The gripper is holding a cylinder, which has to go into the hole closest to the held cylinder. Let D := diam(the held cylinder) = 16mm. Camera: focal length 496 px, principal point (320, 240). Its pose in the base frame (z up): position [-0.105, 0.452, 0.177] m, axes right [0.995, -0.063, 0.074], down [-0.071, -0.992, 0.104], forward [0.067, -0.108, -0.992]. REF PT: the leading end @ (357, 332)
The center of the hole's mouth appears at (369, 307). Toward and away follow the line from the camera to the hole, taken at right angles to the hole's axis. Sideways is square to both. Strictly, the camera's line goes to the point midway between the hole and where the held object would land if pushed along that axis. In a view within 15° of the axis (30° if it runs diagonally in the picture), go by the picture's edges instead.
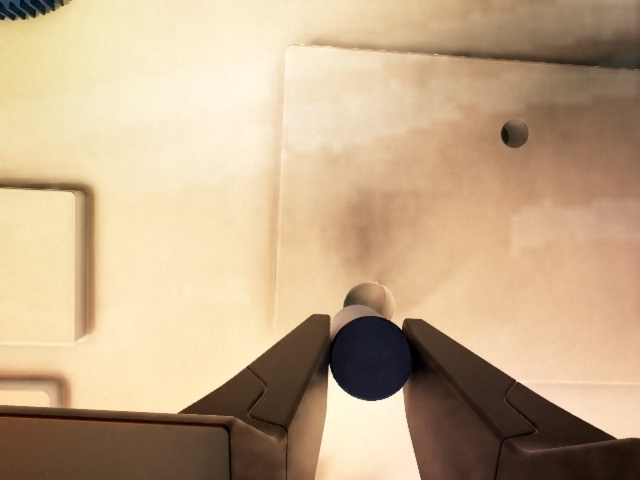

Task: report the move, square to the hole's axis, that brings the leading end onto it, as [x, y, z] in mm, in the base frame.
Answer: [6.9, 2.4, 0.0]

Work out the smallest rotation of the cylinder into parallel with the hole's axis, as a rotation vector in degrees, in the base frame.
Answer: [11, 5, 0]

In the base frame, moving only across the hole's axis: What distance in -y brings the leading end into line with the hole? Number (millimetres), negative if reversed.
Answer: -2.4

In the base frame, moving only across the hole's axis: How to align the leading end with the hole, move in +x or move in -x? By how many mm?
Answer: +x, 6.9 mm

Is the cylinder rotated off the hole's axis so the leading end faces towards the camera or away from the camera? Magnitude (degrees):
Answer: Away, 12°

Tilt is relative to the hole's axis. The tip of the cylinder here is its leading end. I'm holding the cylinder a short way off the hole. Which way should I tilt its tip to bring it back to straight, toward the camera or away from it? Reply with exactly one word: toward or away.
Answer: toward

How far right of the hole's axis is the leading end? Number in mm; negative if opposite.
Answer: -7.3
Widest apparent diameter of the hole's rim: 52 px
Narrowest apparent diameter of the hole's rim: 50 px
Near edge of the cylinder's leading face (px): (342, 308)
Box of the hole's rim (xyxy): [343, 281, 394, 332]
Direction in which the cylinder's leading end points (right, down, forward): [0.02, 0.09, 1.00]
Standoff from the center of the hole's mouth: 18.5 mm
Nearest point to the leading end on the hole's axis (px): (380, 322)
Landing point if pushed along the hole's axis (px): (348, 316)
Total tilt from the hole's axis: 12°
